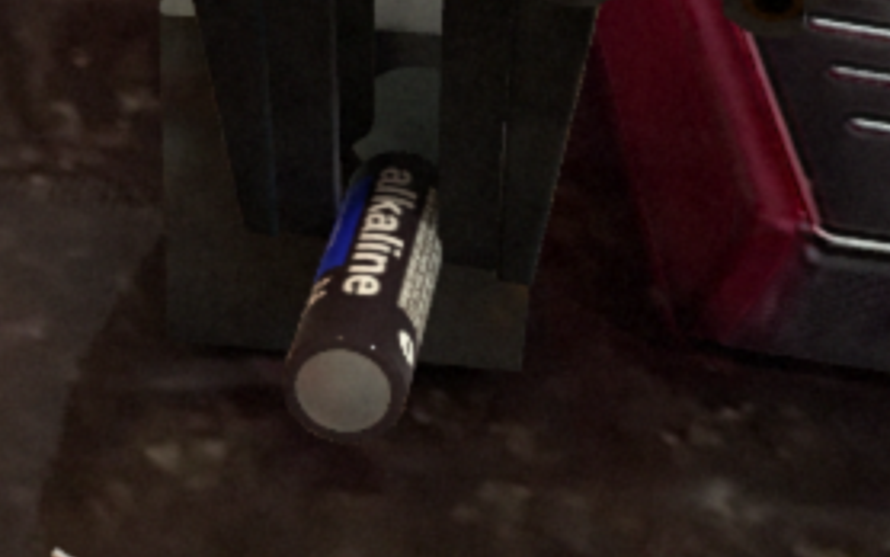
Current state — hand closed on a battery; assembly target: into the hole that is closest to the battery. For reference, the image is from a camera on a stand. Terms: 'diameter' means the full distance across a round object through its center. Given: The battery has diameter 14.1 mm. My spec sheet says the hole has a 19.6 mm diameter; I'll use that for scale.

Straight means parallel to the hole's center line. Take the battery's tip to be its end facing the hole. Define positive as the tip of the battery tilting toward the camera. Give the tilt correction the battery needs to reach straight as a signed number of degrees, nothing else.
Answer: 10

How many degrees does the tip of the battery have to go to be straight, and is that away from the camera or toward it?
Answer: 10°, toward the camera

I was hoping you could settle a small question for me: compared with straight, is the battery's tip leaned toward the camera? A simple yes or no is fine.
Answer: No

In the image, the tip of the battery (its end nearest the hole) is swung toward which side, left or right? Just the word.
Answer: right

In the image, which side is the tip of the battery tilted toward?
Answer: Right

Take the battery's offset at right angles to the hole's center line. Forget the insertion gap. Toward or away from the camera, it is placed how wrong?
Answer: Too far away from the camera

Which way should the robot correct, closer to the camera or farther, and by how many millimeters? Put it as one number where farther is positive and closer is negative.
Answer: -3.4 mm

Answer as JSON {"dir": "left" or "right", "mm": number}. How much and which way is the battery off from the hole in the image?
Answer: {"dir": "left", "mm": 1.3}

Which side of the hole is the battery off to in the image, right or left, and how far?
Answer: Left, 1.3 mm
